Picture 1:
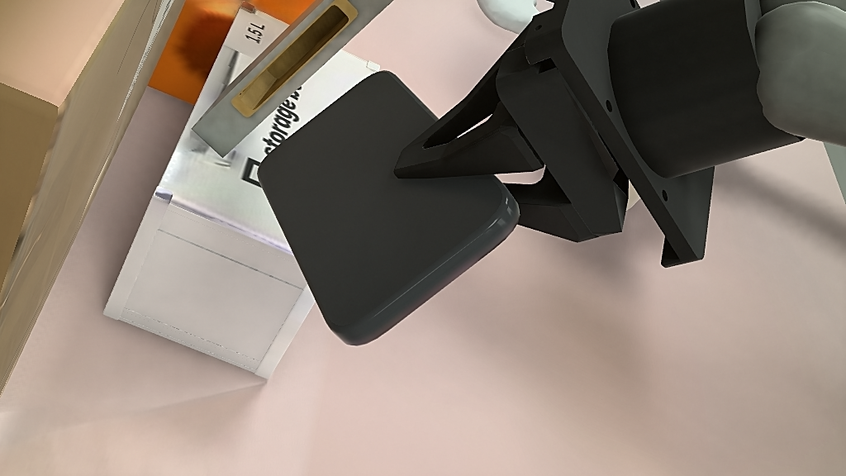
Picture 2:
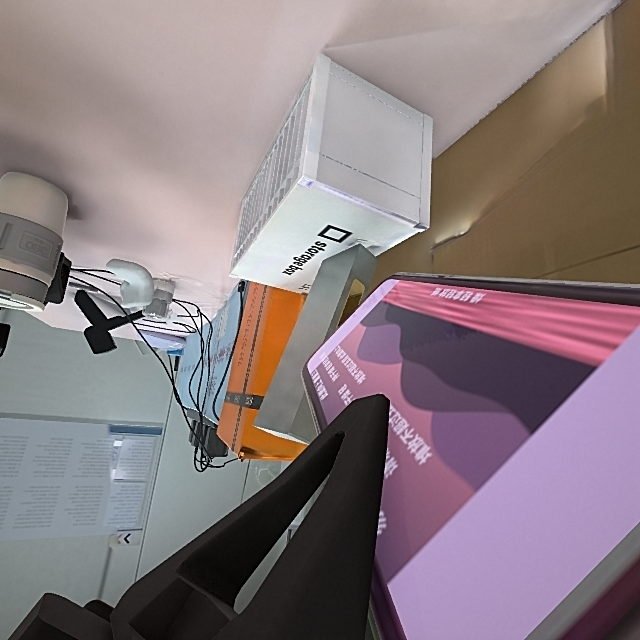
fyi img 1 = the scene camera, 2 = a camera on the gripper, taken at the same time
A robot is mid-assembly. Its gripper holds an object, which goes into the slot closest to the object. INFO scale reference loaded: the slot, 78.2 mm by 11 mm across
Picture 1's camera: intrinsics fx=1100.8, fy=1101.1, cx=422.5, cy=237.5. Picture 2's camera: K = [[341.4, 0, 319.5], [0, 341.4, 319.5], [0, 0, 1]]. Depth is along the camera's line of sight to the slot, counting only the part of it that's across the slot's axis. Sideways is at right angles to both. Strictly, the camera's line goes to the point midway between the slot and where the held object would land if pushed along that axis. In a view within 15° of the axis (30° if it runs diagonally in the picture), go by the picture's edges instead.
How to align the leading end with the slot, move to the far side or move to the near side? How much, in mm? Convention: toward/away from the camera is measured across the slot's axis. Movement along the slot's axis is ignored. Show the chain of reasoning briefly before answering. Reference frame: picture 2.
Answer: Picture 2: leading end at (349, 325), slot at (342, 332)
Picture 1: leading end at (322, 121), slot at (292, 59)
Let g be the gap along the axis, d the offset away from picture 2's camera, and s the offset downward in picture 2
s ≈ -3.6 mm
In picture 2 it looks 5.0 mm out along the axis: 0.65 g + 0.76 d + 0.01 s = 5.0
In picture 1 it looks 28.1 mm across the axis (right is positive): -0.87 d - 0.5 s = 28.1
Solving: g = 43.1 mm, d = -30.2 mm
Answer: 30.2 mm to the far side

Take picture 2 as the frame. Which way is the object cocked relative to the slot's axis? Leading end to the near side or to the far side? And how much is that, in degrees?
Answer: 30 deg to the far side

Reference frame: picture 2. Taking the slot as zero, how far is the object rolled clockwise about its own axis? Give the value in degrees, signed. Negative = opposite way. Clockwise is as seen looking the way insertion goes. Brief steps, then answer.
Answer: Across its leading end, its midline runs from (313, 363) to (386, 287)
Matched to the slot, that would run from (322, 369) to (377, 280)
So it's rolled about 12° clockwise
Answer: 12
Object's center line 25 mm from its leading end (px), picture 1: (335, 139)
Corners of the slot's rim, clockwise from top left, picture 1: (237, 96), (334, 3), (350, 19), (253, 111)
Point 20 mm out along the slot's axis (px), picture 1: (278, 77)
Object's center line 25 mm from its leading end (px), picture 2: (361, 333)
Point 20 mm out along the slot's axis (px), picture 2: (360, 329)
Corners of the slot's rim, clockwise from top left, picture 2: (352, 284), (362, 292), (330, 385), (318, 378)
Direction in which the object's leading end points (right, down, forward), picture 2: [-0.14, -0.16, 0.98]
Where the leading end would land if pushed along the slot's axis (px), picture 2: (307, 333)
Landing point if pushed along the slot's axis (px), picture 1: (350, 79)

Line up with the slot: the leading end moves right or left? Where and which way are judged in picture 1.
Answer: Left

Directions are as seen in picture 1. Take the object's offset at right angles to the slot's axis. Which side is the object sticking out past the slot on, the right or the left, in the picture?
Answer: right
